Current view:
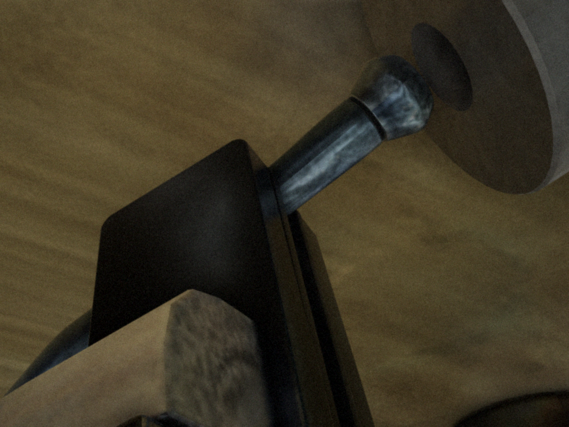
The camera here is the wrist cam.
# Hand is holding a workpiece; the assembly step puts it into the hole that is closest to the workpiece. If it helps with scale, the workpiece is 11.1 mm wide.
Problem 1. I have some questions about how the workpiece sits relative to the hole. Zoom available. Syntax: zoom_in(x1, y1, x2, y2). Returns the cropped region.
zoom_in(250, 0, 550, 300)
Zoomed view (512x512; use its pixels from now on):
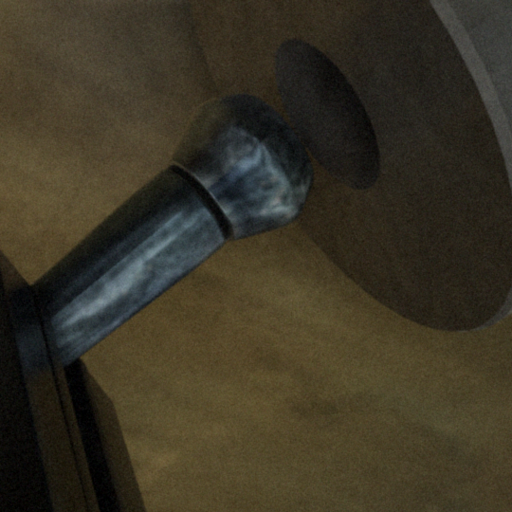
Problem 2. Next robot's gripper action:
Swing the workpiece's rear end 7° up in the image, pivoting on its leading end. Then slide it straight in.
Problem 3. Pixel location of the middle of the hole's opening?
(324, 116)
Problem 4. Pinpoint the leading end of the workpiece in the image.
(277, 138)
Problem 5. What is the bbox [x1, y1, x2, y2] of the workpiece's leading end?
[232, 83, 323, 191]
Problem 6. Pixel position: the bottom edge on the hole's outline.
(367, 189)
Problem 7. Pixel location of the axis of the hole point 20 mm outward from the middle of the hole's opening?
(99, 259)
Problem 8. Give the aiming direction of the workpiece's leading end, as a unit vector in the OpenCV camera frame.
[0.77, -0.63, 0.01]
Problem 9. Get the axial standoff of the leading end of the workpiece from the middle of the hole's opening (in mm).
4.1 mm
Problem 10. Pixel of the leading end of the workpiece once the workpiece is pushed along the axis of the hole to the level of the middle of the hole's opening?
(323, 109)
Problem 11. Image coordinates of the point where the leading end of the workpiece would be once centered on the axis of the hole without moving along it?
(278, 146)
